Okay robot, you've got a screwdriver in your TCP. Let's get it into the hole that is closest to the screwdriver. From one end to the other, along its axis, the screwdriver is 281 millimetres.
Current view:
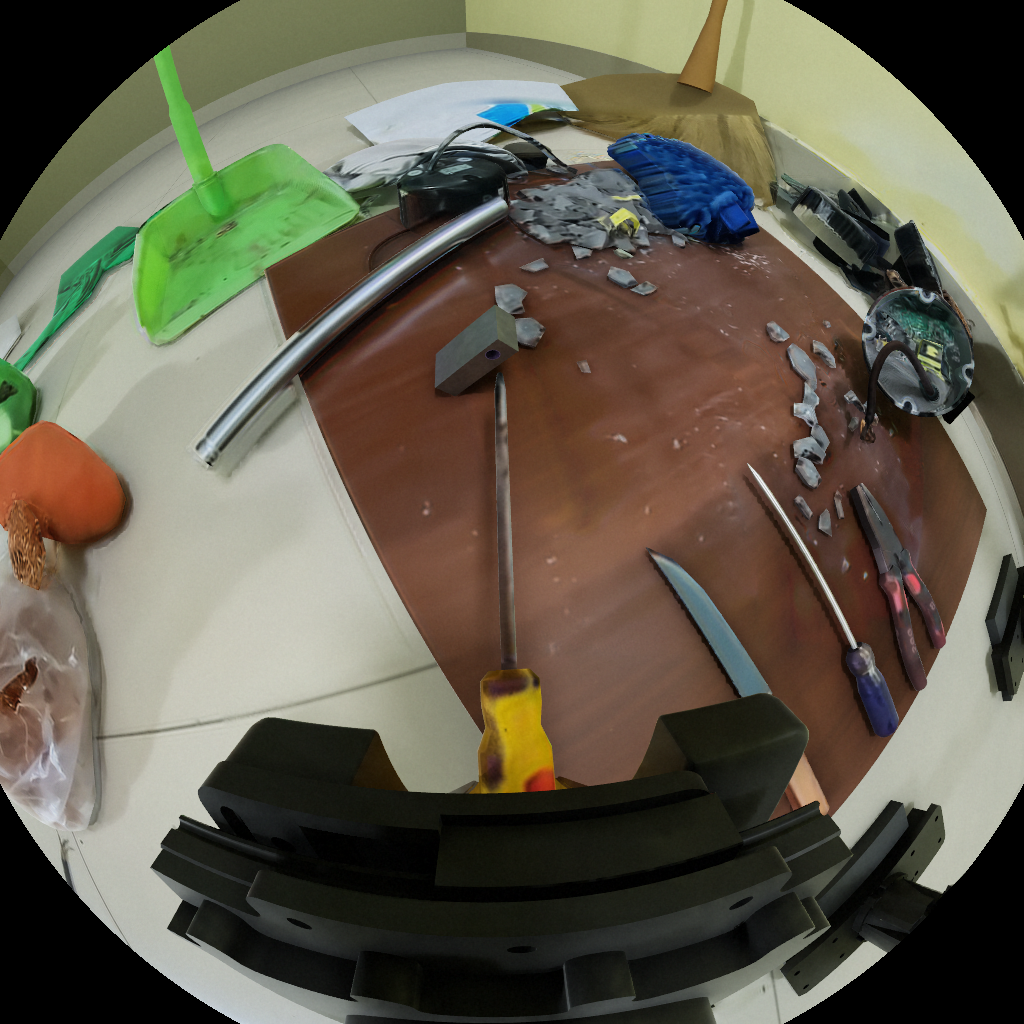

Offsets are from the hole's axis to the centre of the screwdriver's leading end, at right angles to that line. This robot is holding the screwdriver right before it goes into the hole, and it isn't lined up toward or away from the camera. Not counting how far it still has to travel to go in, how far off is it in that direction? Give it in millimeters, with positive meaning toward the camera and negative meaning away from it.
+3 mm
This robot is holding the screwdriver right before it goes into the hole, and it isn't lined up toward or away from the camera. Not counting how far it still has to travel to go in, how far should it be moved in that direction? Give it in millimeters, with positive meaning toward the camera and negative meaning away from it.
-3 mm
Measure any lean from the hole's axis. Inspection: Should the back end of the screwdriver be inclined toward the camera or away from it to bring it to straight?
The back end should be inclined 5° away from the camera.
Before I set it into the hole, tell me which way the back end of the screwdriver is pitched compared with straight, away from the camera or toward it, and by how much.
Toward the camera by 5°
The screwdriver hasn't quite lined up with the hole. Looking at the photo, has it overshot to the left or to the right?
It has overshot to the right.
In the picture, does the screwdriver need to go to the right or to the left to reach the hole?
It needs to go to the left.
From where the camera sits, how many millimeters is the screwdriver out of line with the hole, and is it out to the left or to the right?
3 mm, to the right
